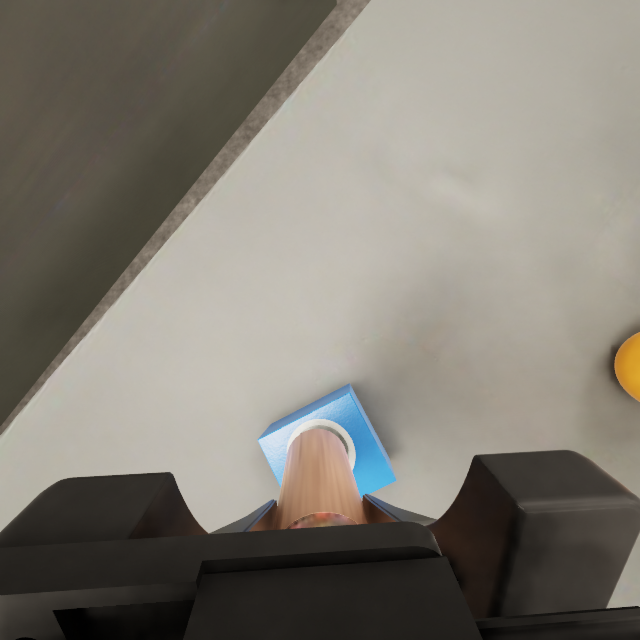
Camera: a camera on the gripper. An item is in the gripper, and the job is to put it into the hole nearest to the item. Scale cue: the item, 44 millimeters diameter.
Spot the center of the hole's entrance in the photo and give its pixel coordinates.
(320, 454)
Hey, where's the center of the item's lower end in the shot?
(316, 459)
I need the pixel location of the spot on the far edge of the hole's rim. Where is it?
(314, 482)
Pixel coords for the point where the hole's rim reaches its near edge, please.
(327, 426)
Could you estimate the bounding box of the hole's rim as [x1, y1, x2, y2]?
[292, 425, 349, 483]
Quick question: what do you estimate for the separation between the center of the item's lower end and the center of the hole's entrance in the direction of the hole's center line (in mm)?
18
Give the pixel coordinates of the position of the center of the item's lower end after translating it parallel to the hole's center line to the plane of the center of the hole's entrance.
(319, 448)
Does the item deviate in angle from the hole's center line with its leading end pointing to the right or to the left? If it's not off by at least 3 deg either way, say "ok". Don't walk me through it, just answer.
left
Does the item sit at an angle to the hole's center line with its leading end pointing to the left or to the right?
left
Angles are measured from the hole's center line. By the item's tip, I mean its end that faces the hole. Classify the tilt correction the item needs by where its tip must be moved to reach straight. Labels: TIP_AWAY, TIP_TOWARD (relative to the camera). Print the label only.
TIP_TOWARD
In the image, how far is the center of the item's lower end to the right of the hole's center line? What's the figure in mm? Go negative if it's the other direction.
-2
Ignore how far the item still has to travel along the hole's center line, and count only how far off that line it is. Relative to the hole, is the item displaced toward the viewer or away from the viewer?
Toward the viewer
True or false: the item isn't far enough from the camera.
True
